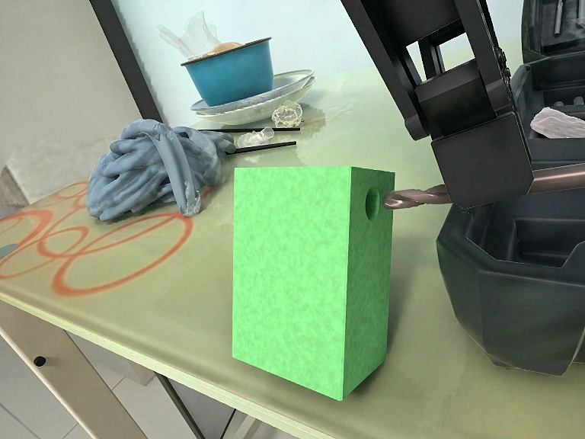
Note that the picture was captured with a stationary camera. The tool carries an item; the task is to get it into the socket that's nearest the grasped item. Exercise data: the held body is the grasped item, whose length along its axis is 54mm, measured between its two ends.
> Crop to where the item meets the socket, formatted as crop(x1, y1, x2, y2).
crop(340, 130, 470, 260)
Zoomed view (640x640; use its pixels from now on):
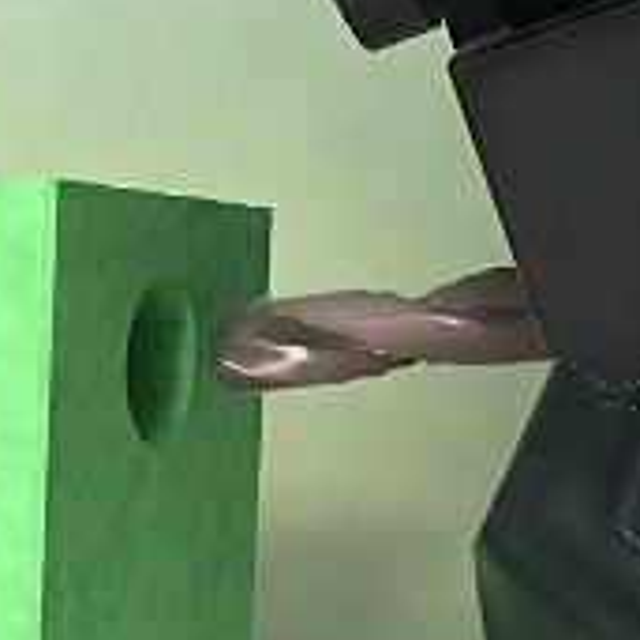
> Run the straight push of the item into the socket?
No. Tilt the item's rear end 10° down in the image and 3° closer to the camera, pivoting on its leading end. Then guide it straight in.
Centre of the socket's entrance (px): (162, 360)
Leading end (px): (204, 355)
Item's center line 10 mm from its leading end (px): (369, 333)
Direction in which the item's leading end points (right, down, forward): [-0.83, 0.10, 0.55]
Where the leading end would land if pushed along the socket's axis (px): (166, 353)
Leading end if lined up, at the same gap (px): (200, 362)
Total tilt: 10°
